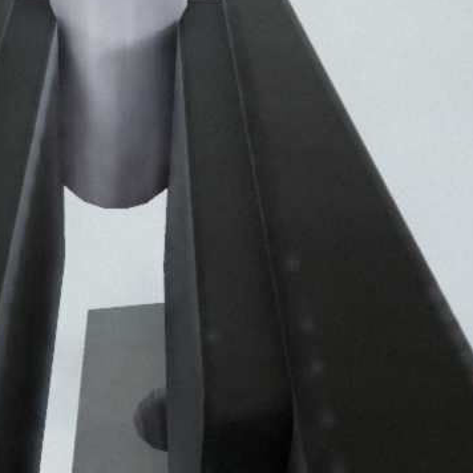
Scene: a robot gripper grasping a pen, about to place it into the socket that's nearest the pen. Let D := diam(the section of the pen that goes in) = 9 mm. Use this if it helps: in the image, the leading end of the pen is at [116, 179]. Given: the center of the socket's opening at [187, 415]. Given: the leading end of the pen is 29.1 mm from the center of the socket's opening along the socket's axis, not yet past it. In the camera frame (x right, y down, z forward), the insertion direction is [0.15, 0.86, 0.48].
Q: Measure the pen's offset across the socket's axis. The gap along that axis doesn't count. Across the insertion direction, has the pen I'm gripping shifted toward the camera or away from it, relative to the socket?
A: It has shifted toward the camera.
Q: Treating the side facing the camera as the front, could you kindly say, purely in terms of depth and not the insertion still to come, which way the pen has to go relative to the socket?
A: Toward the back
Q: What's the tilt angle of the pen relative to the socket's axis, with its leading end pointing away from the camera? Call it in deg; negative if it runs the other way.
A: 10
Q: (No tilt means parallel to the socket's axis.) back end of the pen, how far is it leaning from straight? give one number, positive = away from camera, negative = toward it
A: -10°
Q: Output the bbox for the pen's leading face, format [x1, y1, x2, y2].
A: [58, 145, 175, 216]
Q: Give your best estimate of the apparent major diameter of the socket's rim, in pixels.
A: 110 px
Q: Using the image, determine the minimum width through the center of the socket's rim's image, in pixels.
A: 72 px
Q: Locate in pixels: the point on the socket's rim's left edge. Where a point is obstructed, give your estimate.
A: [133, 423]
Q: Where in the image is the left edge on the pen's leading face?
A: [57, 181]
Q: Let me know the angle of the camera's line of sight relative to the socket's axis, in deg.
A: 49 degrees
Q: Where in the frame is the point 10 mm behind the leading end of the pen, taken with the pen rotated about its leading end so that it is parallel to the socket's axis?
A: [96, 53]
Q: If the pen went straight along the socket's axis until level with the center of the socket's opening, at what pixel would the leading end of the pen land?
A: [163, 468]
